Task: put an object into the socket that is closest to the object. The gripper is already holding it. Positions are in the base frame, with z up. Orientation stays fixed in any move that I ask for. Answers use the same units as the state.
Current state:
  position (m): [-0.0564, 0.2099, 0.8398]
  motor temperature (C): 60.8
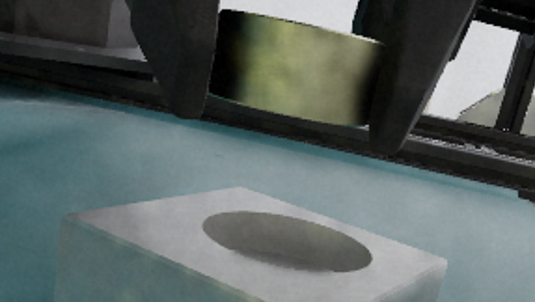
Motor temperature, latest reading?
60.8 C
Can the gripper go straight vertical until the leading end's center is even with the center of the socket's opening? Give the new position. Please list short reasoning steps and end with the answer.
Now at [-0.0564, 0.2099, 0.8398]
Move by [0.0000, 0.0000, -0.0193]
x: -0.0564 + 0.0000 = -0.0564
y: 0.2099 + 0.0000 = 0.2099
z: 0.8398 - 0.0193 = 0.8205
Final answer: [-0.0564, 0.2099, 0.8205]
